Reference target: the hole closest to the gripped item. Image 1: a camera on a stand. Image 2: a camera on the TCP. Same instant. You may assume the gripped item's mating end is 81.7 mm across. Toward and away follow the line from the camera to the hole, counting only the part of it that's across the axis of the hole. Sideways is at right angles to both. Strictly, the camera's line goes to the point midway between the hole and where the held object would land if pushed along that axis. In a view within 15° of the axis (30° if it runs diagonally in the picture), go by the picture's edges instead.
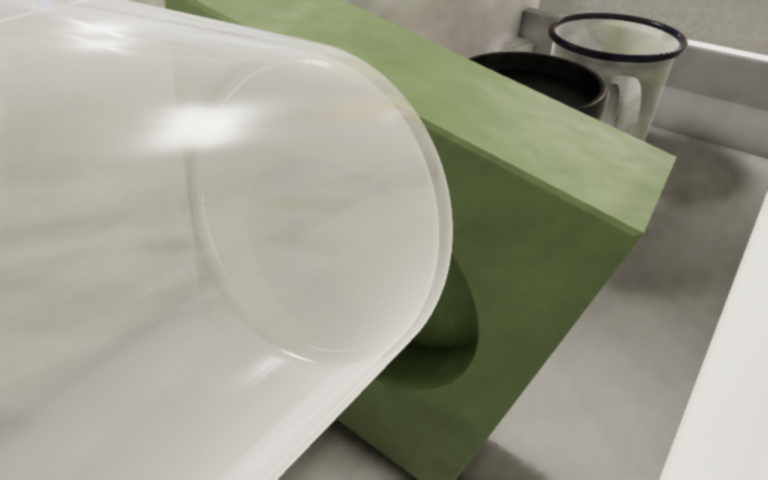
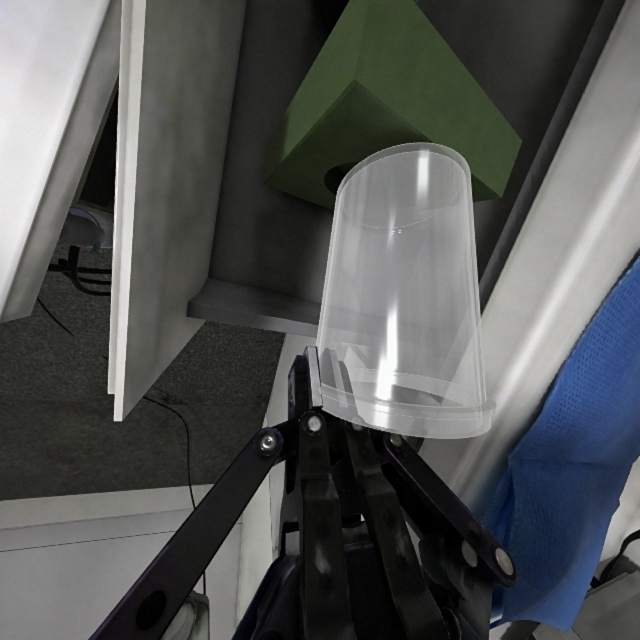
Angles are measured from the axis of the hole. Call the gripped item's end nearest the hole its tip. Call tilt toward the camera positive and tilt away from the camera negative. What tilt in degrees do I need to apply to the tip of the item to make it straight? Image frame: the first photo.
+16°
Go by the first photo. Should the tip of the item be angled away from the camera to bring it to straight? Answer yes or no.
no
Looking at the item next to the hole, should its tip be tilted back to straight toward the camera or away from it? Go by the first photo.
Its tip should be tilted back toward the camera.
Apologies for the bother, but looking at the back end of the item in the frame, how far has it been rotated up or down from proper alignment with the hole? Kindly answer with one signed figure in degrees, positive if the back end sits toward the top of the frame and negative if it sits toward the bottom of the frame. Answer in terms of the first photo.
+12°
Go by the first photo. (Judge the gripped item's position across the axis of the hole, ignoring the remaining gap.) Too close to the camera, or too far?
Too close.
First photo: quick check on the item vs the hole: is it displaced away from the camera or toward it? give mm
toward the camera, 28 mm
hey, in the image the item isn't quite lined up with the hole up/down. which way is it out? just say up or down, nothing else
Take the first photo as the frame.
up
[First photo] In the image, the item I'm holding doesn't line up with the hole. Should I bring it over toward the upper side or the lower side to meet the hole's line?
lower
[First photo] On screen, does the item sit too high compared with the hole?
Yes
